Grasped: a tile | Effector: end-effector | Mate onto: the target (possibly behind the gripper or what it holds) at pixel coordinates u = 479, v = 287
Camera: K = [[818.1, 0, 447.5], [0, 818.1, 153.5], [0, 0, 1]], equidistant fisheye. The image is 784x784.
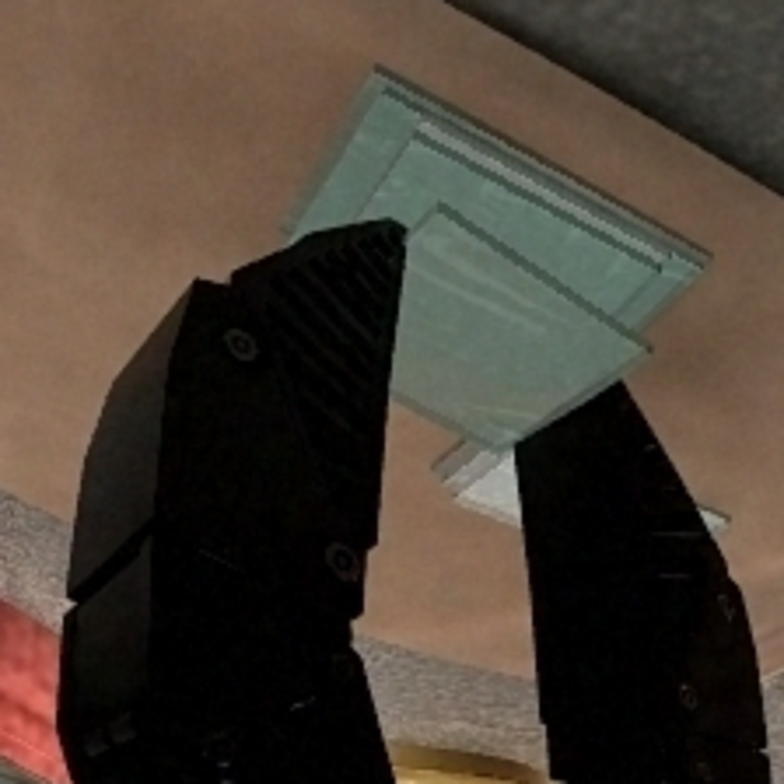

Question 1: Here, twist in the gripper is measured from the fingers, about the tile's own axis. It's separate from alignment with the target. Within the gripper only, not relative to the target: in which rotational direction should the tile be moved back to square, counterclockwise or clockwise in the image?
Clockwise
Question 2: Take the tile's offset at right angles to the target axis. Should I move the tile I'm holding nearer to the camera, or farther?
I should move it nearer.
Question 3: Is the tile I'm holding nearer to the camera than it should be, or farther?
It's farther than it should be.
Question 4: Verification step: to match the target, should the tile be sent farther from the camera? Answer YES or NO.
NO
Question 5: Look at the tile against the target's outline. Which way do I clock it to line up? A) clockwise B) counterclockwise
B
